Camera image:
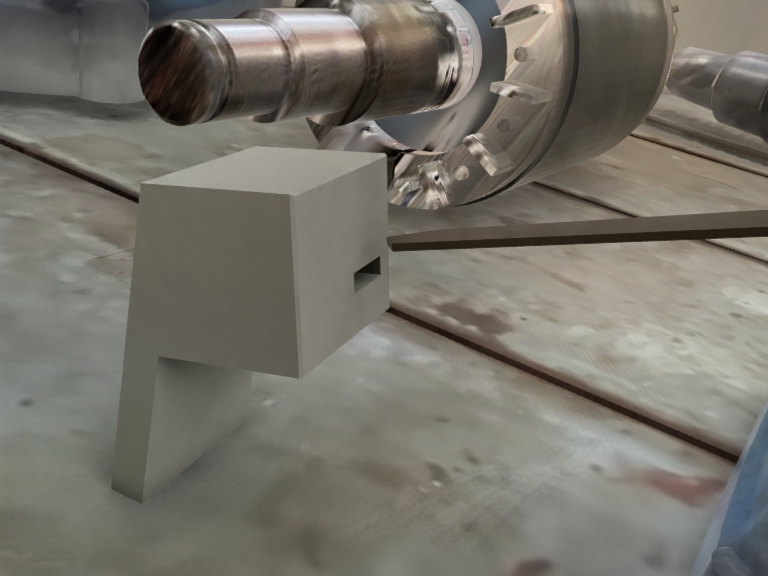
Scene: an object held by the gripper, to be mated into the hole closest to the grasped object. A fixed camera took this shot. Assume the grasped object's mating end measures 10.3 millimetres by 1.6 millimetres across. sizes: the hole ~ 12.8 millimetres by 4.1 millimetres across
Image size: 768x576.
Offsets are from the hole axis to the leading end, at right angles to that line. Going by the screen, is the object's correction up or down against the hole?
The correction is down on the screen.
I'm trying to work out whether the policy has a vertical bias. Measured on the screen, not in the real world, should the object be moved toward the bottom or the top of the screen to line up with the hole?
Bottom
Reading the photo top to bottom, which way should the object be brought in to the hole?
Toward the bottom
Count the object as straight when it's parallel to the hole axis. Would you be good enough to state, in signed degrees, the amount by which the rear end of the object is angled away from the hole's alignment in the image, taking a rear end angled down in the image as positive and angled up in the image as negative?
-7°
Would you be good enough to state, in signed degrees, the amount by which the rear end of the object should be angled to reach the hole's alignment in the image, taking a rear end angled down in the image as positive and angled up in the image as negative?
+7°
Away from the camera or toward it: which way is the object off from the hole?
toward
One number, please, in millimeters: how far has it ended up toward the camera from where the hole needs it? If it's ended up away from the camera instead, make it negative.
+3.0 mm
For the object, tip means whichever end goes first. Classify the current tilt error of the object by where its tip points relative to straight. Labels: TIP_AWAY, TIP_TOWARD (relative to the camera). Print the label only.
TIP_AWAY
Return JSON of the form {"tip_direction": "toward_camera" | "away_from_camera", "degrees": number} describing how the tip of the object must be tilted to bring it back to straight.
{"tip_direction": "toward_camera", "degrees": 5}
